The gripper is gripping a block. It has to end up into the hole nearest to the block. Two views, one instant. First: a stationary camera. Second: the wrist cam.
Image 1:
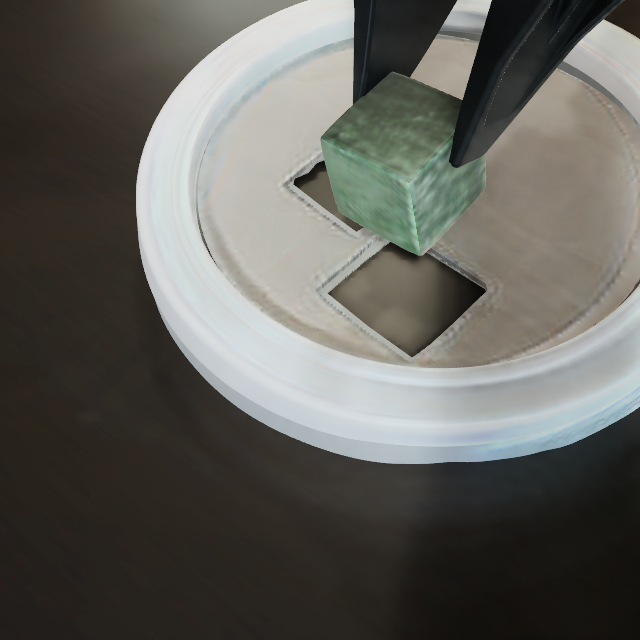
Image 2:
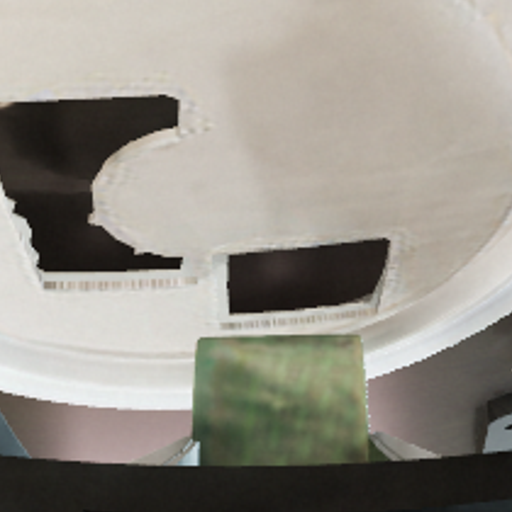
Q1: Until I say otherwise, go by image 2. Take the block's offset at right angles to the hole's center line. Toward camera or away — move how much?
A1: 12 mm away from the camera.
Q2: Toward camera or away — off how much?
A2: 12 mm toward the camera.
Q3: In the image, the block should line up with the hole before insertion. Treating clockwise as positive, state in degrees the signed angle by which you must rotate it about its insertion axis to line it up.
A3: +2°
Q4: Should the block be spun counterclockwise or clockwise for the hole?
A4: Clockwise
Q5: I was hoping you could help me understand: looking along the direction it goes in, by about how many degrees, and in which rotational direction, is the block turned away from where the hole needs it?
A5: 2° counterclockwise
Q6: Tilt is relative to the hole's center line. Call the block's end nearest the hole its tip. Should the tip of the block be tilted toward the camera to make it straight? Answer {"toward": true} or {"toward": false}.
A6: {"toward": false}
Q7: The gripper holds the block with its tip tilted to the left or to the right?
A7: The tip is tilted to the right.
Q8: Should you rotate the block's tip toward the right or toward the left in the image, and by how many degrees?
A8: Toward the left, 6°
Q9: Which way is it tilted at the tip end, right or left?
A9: right
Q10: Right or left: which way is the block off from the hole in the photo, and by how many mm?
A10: Left, 6 mm
